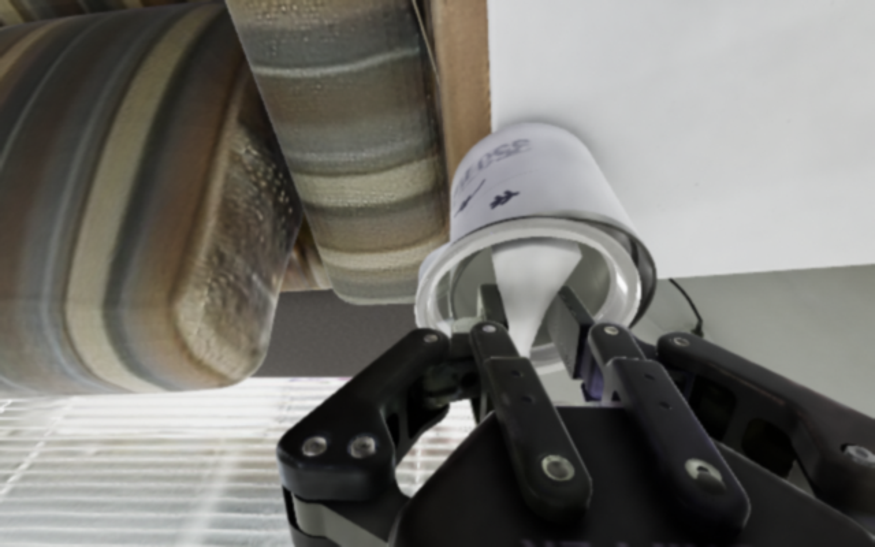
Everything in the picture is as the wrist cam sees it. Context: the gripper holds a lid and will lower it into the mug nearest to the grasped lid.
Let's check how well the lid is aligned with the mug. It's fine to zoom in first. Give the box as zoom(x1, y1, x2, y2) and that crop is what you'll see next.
zoom(330, 0, 750, 420)
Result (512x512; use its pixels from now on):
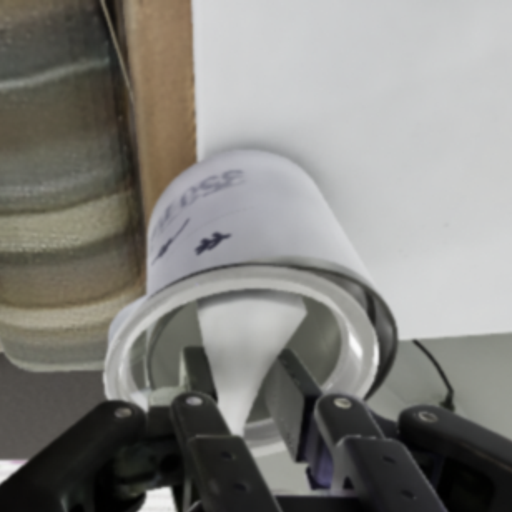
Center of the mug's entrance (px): [268, 368]
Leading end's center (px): [232, 361]
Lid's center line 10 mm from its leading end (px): [236, 382]
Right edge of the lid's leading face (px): [358, 336]
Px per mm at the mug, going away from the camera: 1.9
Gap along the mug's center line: 0.0020 m
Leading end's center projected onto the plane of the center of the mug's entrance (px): [232, 357]
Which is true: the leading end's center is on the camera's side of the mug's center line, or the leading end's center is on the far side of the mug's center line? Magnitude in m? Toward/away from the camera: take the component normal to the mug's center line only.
0.0091 m to the camera's side
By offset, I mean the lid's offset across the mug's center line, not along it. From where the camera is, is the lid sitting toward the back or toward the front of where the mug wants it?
front
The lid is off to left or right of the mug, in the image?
Left
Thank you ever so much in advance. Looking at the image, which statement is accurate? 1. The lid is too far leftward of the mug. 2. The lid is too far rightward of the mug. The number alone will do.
1
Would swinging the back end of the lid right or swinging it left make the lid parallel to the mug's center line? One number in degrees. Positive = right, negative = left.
-1
